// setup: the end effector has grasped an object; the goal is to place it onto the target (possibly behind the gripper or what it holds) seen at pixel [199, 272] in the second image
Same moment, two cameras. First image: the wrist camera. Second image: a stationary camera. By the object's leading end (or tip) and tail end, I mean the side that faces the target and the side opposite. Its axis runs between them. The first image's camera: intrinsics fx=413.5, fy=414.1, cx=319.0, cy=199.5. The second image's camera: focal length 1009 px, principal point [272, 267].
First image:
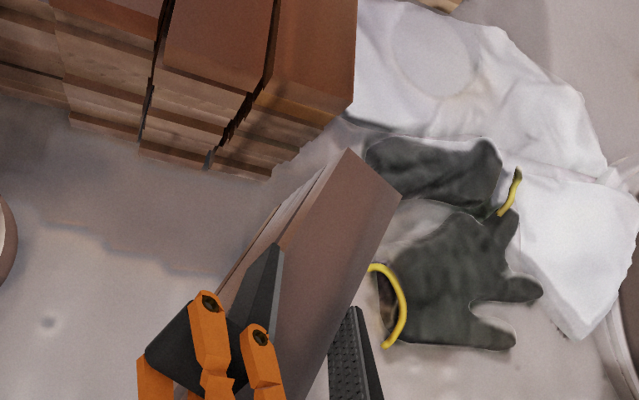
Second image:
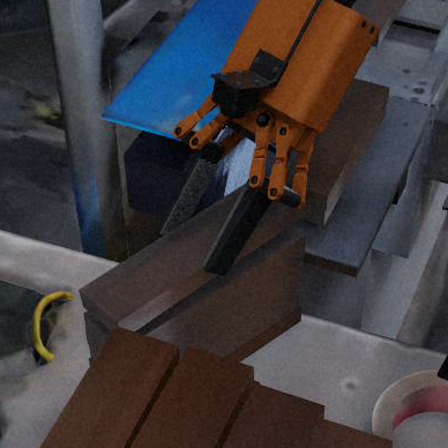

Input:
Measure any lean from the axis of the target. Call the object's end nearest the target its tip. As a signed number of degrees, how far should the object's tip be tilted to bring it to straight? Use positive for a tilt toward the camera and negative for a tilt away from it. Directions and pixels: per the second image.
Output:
-1.9°
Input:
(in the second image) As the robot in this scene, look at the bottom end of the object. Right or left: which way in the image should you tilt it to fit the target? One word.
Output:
left
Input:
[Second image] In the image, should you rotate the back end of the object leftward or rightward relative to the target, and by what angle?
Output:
Rightward, 4.9°
